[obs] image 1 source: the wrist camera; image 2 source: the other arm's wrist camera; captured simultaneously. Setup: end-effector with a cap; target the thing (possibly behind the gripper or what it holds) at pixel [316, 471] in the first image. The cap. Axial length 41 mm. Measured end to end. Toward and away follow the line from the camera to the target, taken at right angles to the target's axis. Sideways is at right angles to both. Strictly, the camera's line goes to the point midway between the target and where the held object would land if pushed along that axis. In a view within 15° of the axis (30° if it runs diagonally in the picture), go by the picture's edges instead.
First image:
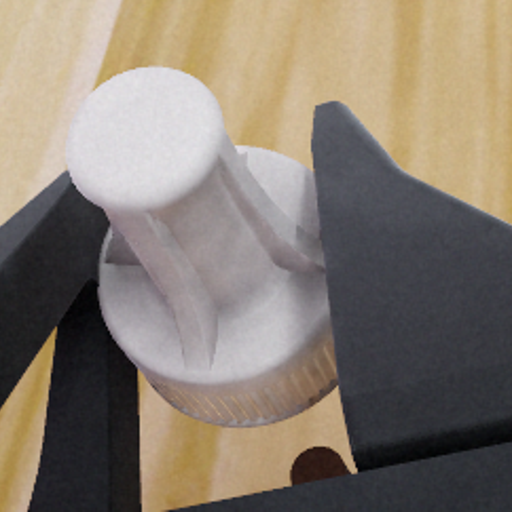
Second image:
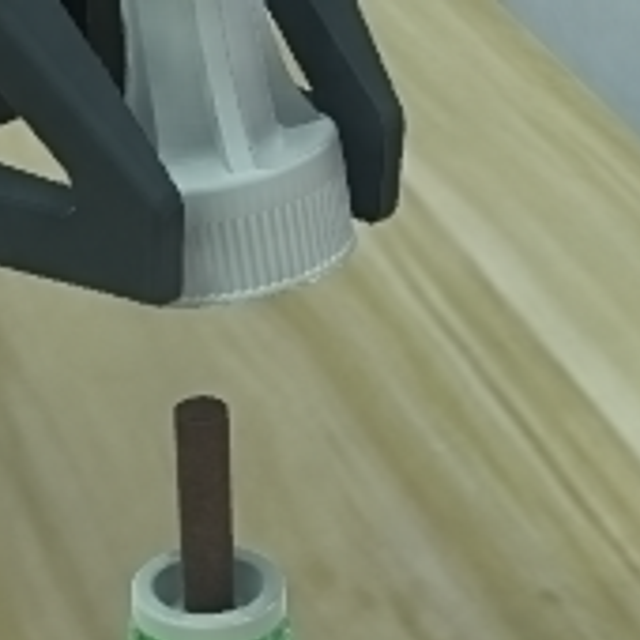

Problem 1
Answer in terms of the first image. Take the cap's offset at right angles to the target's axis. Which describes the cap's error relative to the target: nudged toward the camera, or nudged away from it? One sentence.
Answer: It's nudged away from the camera.

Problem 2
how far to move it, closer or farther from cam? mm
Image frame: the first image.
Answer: closer, 9.3 mm

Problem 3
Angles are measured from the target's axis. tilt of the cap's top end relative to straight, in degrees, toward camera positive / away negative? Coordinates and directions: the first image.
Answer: +11°

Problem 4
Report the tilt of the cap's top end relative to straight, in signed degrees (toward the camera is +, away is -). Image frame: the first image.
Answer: +11°
